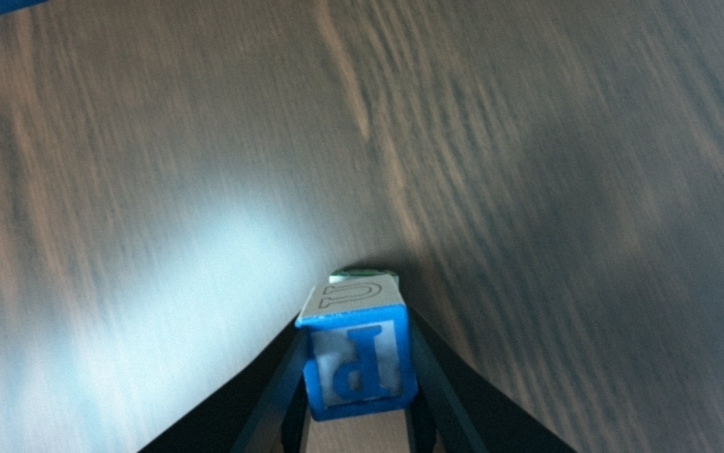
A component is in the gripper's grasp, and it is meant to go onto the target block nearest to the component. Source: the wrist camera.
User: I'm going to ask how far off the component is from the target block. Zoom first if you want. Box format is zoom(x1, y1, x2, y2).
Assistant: zoom(260, 250, 400, 390)
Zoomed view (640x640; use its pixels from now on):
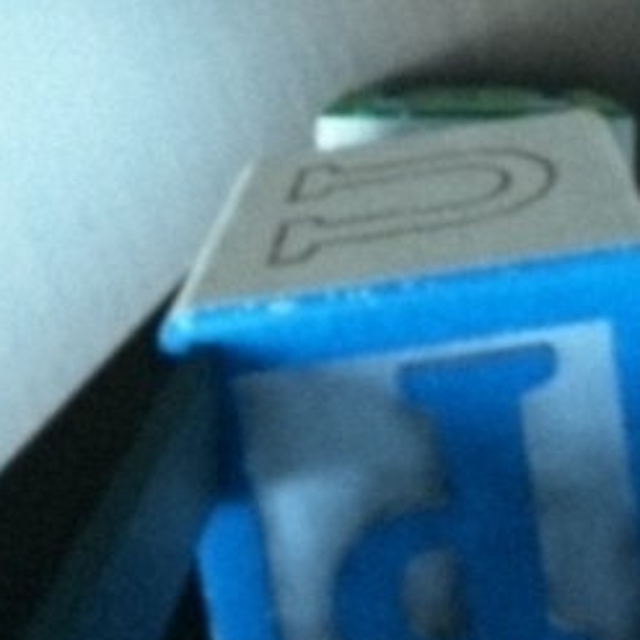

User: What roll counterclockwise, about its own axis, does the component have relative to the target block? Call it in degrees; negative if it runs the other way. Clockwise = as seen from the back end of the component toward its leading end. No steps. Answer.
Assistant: 9

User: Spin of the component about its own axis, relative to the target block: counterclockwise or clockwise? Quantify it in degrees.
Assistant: 9° counterclockwise
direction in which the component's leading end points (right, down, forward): [-0.02, -0.09, 1.00]
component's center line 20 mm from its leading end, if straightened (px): (450, 375)

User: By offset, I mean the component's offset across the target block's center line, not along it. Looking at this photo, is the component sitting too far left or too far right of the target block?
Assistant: It's sitting too far left.

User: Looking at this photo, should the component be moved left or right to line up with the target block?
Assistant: It should be moved right.
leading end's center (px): (448, 303)

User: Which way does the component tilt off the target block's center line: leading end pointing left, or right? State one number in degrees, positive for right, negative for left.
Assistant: 0

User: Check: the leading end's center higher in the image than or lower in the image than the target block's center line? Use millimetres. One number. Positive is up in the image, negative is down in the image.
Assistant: 0.1

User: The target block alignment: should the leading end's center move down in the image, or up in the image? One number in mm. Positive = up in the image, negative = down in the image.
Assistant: -0.1
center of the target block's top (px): (475, 274)
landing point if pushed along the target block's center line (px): (448, 273)
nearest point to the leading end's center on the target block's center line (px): (479, 304)
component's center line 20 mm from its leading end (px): (449, 432)

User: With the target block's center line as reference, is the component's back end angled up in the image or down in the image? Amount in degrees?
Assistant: 11° down

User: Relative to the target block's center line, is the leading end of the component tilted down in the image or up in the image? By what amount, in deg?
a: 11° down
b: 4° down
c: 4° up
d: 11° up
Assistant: d
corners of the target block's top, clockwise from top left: (317, 109), (633, 109), (637, 443), (312, 444)
